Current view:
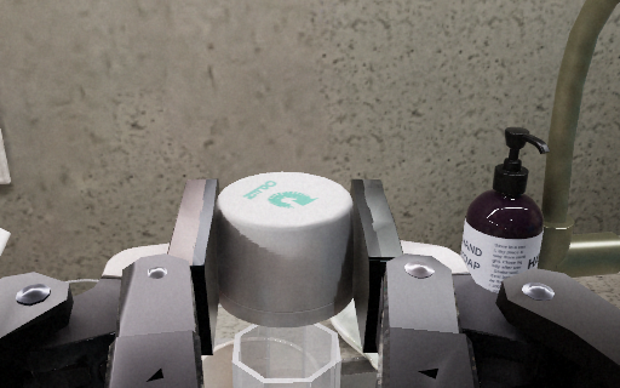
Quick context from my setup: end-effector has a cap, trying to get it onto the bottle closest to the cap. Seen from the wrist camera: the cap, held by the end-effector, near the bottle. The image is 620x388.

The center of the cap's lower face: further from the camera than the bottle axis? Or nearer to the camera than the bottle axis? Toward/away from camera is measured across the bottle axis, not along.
Further
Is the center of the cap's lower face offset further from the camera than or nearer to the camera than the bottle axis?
Further
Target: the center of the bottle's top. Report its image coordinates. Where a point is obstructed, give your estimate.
[286, 347]
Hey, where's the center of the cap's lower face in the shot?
[285, 286]
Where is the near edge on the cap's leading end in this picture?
[285, 329]
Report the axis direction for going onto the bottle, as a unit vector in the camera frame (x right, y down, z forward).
[-0.01, 0.91, 0.40]
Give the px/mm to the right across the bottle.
4.2
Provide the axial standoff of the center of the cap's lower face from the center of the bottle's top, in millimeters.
15.4 mm
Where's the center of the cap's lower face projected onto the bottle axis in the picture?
[286, 292]
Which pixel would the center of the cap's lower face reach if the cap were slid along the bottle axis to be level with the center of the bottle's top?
[285, 340]
